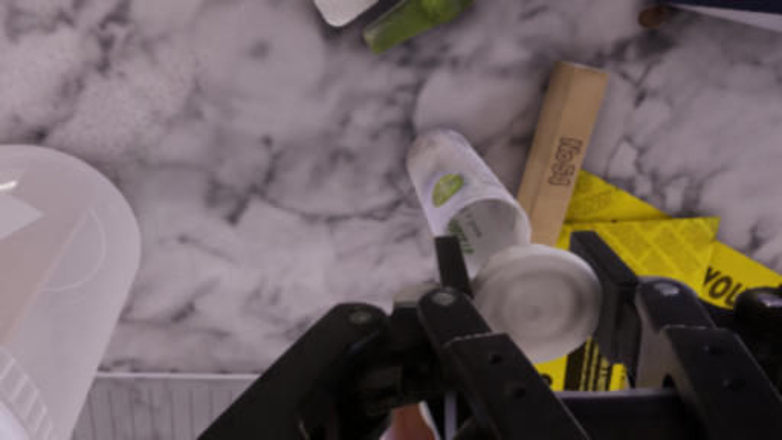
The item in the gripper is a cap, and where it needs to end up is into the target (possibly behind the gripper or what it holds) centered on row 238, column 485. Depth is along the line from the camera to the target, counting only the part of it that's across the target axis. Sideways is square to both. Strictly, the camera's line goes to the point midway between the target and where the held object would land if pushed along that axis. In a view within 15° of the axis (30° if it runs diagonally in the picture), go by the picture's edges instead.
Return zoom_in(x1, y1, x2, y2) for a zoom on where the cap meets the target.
zoom_in(330, 180, 580, 430)
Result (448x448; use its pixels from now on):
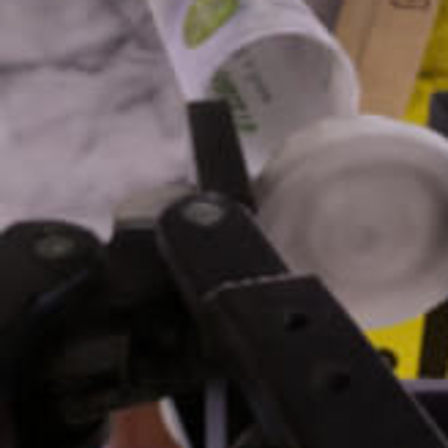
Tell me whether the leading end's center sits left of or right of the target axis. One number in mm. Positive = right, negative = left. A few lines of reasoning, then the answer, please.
Leading end at [348, 194], target at [278, 105]
Gap along the axis ≈ 32.5 mm
Pushed straight in, it lands at [290, 99]
Its miss has a component of 13.4 px right
Scale that way ≈ 5.65 px/mm
Offset = 13.4 / 5.65 = 2.4 mm
Answer: 2.4
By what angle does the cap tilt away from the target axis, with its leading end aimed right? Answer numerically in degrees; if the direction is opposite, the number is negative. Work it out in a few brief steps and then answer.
Leading end at [348, 194]
10 mm back along its center line: [363, 233]
If it were straight, that would be at [370, 230]
The difference has a component of 7.9 px left
At about 7.17 px/mm, that's 7.9 / 7.17 = 1.1 mm
Its back end leans asin(1.1 / 10) = 6° that way, so its leading end points right
Answer: 6
